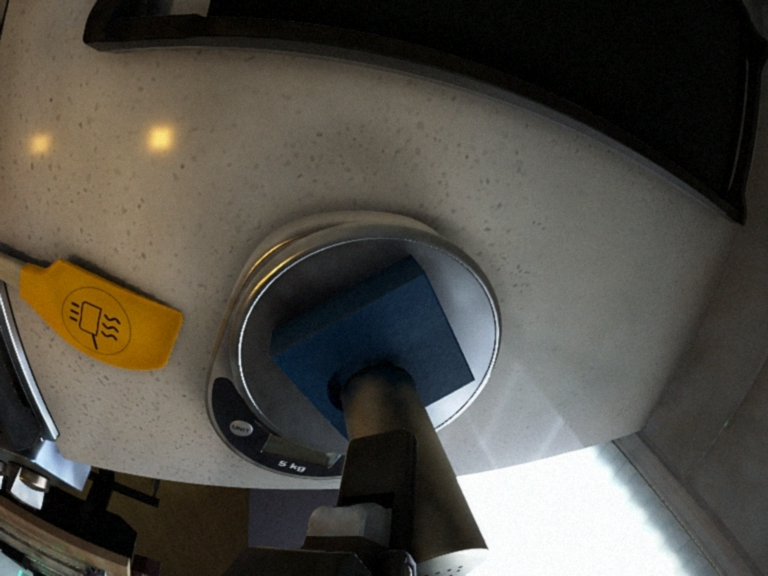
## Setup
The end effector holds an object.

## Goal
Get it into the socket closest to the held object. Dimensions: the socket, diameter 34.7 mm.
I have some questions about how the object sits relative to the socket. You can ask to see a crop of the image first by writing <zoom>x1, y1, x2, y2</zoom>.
<zoom>190, 196, 570, 576</zoom>
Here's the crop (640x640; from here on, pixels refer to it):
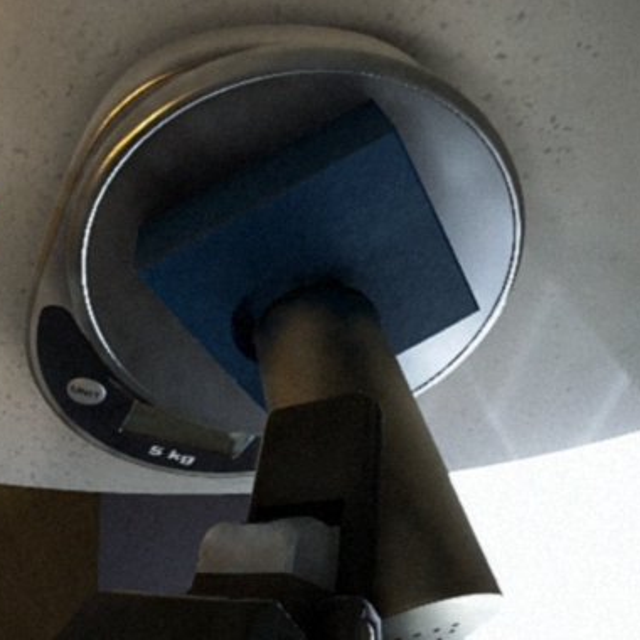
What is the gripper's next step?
Move the object 4.8 mm left and 2.8 mm to the far side. Then slide it straight in.
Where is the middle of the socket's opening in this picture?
(295, 323)
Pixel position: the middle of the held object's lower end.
(316, 332)
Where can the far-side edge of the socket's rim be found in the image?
(307, 366)
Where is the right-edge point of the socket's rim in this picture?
(357, 306)
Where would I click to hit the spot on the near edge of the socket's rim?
(280, 274)
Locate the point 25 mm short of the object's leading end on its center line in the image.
(339, 404)
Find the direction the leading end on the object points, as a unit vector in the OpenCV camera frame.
[-0.21, -0.41, 0.89]
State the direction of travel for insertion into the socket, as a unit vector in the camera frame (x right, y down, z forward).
[-0.21, -0.42, 0.88]
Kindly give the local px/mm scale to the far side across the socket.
2.8
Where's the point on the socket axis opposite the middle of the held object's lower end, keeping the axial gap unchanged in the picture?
(300, 345)
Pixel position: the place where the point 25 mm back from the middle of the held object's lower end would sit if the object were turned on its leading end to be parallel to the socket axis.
(339, 405)
